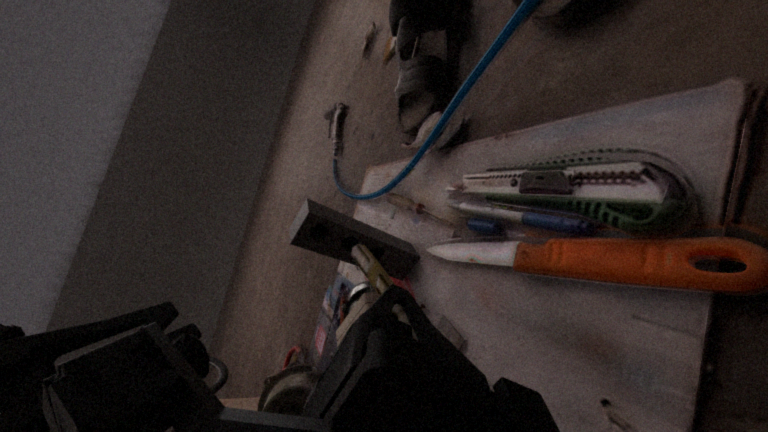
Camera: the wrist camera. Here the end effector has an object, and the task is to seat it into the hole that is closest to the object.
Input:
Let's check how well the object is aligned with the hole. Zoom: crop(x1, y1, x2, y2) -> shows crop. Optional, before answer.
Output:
crop(310, 210, 410, 310)
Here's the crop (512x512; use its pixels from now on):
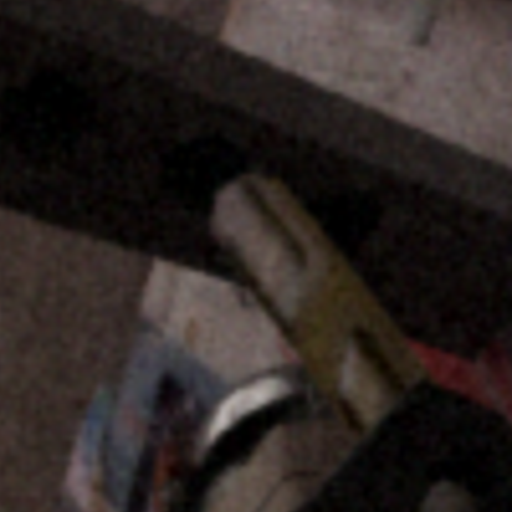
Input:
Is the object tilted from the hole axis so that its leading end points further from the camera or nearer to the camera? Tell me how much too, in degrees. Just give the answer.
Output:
11 deg nearer
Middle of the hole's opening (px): [202, 173]
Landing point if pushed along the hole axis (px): [216, 143]
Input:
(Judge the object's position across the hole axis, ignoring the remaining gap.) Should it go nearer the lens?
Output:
No
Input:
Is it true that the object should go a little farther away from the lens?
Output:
Yes
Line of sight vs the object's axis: 51 deg
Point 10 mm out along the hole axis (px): [214, 206]
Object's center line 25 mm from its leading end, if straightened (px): [271, 287]
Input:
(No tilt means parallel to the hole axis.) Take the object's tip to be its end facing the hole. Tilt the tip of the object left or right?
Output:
Right
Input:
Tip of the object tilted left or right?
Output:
Left
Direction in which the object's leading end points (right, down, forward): [-0.53, -0.54, 0.65]
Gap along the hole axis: 14.1 mm
